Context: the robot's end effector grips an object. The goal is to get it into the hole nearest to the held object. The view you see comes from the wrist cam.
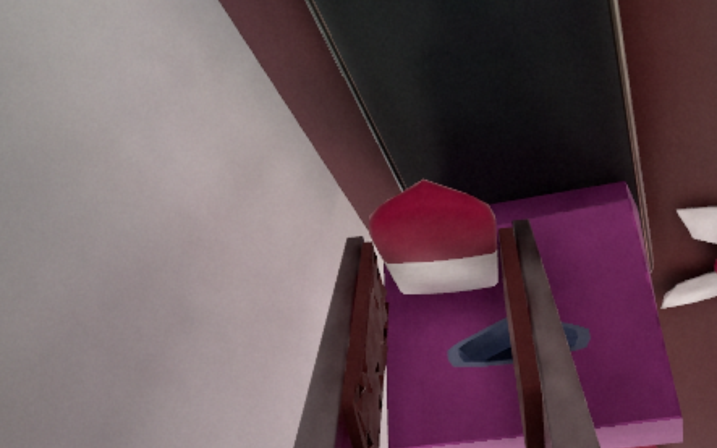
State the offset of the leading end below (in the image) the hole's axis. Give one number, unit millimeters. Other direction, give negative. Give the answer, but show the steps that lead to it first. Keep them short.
Leading end at (448, 283), hole at (515, 337)
Gap along the axis ≈ 5.7 mm
Pushed straight in, it lands at (455, 290)
Its miss has a component of 53.3 px toward the top of the picture
Scale that way ≈ 3.95 px/mm
Offset = 53.3 / 3.95 = 13.5 mm
=> -13.5
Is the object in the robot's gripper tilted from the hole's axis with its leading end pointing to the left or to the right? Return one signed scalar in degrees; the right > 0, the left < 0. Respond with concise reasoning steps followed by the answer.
Leading end at (448, 283)
50 mm back along its center line: (425, 198)
If it were straight, that would be at (368, 192)
The difference has a component of 55.7 px to the right
At about 5.21 px/mm, that's 55.7 / 5.21 = 10.7 mm
Its rear end leans asin(10.7 / 50) = 12° that way, so its leading end points to the left
=> -12
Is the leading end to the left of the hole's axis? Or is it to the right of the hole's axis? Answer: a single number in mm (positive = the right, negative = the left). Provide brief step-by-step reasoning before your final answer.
Leading end at (448, 283), hole at (515, 337)
Gap along the axis ≈ 5.7 mm
Pushed straight in, it lands at (455, 290)
Its miss has a component of 58.5 px to the left
Scale that way ≈ 3.97 px/mm
Offset = 58.5 / 3.97 = 14.7 mm
=> -14.7
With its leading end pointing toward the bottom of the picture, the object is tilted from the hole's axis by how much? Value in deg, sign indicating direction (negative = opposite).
-3
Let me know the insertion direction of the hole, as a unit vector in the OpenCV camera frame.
[0.32, 0.46, 0.83]
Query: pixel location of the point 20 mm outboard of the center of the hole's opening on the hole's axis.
(495, 313)
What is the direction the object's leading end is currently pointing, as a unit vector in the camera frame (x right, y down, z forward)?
[0.11, 0.44, 0.89]
